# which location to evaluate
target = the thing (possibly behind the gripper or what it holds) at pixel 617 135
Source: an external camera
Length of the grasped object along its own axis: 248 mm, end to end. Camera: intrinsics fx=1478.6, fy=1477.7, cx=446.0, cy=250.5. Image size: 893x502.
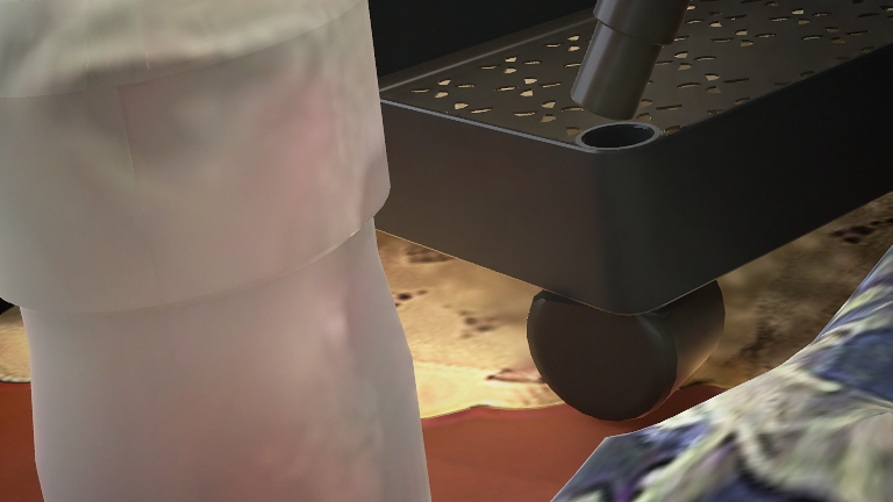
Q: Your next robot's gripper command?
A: Tilt the grasped object's tail end 26° to the left, pivoting on its bottom. Move the grasped object 2.7 mm to the right. Then slide it straight in.
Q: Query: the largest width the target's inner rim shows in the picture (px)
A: 70 px
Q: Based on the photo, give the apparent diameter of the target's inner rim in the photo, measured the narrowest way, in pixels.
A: 22 px
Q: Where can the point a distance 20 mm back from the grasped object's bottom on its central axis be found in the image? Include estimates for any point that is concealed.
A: (638, 14)
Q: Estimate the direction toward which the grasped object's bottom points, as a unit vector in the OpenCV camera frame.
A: [-0.32, 0.86, 0.39]
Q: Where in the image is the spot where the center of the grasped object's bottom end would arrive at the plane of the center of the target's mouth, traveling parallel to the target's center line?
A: (604, 136)
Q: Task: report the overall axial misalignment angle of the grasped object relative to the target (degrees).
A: 26°
